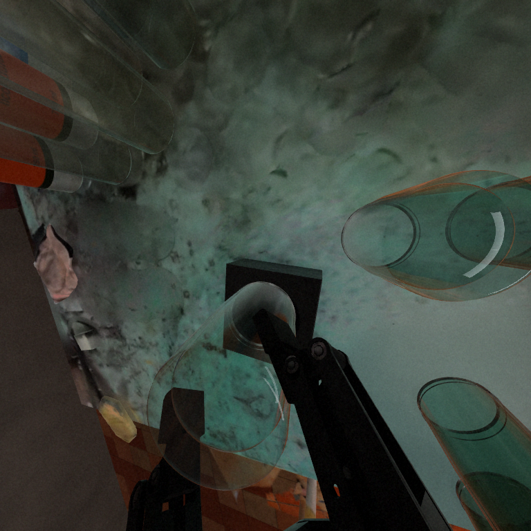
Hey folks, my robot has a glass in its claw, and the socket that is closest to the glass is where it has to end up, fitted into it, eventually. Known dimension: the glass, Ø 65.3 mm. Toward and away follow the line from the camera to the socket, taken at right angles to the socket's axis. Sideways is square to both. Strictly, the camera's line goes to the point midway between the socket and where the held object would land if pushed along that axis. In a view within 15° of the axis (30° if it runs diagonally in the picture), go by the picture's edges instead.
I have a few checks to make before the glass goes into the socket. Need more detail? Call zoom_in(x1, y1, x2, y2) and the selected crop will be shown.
zoom_in(100, 210, 370, 480)
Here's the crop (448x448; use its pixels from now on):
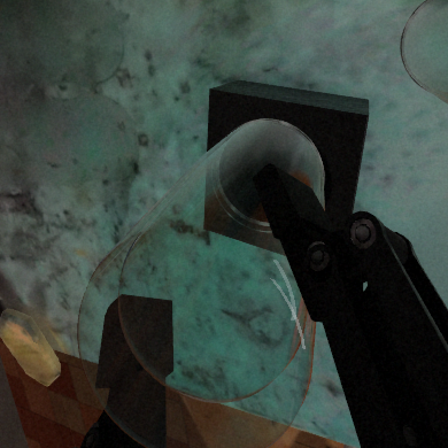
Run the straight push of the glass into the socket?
Not yet. Swing the glass's tail end 5° left and 12° away from the camera, pivoting on its leading end. Move the glass 5.5 mm right and 4.3 mm away from the camera. Then slide it straight in.
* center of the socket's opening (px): [276, 177]
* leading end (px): [268, 172]
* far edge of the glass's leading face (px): [239, 214]
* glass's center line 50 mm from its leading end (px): [249, 212]
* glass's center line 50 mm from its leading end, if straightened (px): [229, 224]
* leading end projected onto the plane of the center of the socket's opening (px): [272, 167]
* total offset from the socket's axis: 7.0 mm
